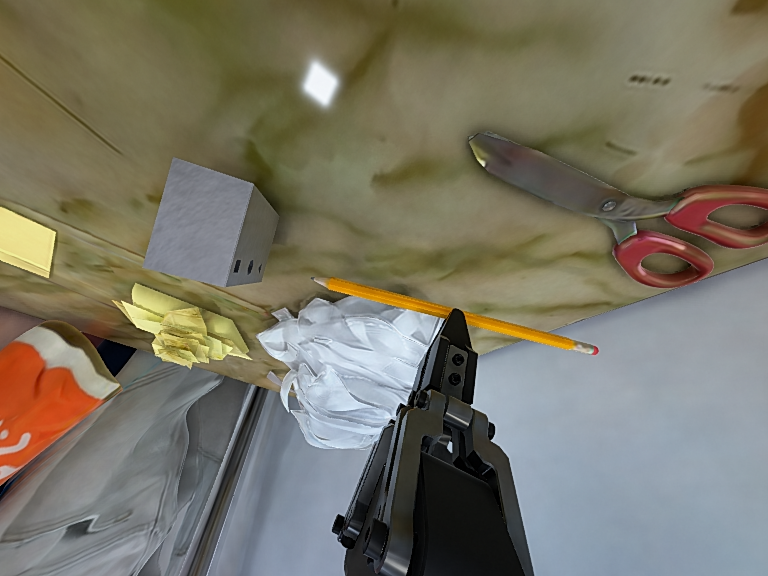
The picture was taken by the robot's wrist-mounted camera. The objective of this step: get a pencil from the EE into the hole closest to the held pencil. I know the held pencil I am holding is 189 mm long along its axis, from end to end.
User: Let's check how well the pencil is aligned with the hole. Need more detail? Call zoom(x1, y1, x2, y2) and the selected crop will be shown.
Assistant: zoom(240, 170, 410, 340)
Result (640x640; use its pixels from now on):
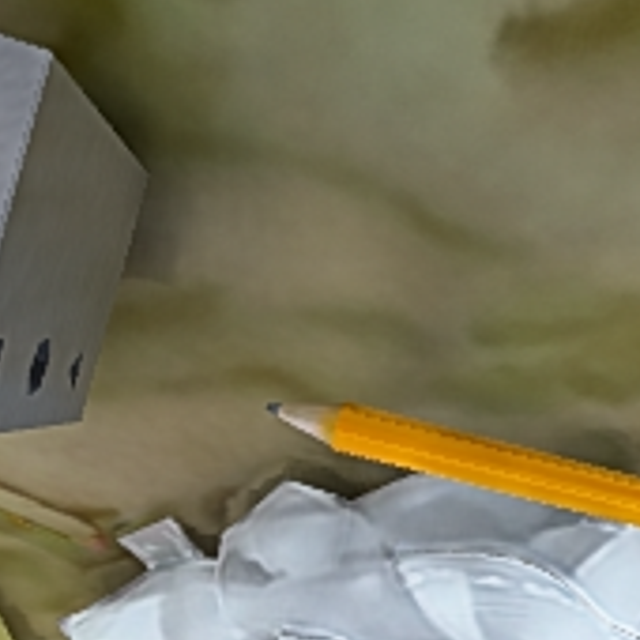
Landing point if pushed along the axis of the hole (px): [43, 347]
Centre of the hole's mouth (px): [39, 366]
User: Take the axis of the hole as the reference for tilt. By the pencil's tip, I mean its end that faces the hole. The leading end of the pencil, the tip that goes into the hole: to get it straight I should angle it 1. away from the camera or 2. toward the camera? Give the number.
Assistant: 2
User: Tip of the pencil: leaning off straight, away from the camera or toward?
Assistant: Away
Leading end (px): [267, 406]
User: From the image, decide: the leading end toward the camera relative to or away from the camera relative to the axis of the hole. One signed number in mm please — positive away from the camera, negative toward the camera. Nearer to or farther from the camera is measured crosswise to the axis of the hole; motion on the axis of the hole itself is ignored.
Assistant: 0
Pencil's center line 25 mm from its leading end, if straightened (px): [422, 448]
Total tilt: 8 degrees
